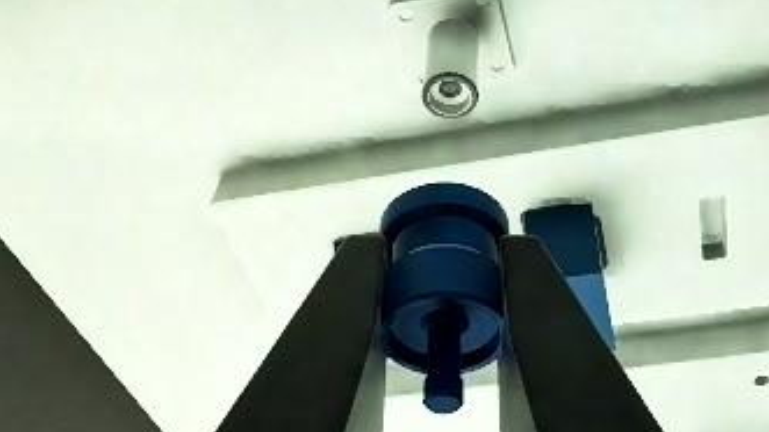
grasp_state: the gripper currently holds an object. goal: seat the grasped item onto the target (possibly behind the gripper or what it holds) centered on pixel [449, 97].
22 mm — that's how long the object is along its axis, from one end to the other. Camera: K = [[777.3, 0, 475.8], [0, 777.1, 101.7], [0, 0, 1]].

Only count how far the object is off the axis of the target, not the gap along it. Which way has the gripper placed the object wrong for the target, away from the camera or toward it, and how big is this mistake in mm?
Toward the camera, 3.4 mm.
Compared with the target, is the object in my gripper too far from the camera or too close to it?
It's too close to the camera.
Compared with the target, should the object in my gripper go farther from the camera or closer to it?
It should go farther from the camera.
